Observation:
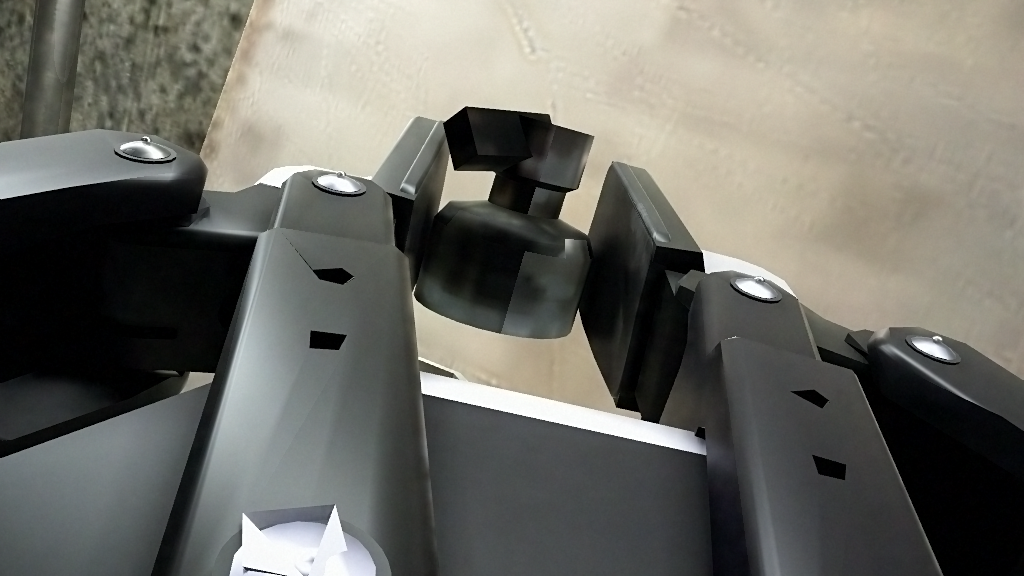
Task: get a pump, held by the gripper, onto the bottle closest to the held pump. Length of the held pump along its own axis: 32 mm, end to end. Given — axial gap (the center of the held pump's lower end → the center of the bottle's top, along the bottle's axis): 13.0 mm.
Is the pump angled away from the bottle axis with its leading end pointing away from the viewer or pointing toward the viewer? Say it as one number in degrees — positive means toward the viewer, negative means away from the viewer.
1
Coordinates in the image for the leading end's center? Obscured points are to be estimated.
(492, 314)
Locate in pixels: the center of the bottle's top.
(416, 376)
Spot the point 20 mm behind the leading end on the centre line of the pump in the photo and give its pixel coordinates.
(529, 190)
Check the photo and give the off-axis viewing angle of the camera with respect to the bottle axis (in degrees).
71 degrees
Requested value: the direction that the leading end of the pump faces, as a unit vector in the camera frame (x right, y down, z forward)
[-0.28, 0.94, 0.18]
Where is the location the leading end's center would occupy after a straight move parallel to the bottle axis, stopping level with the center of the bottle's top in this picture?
(470, 391)
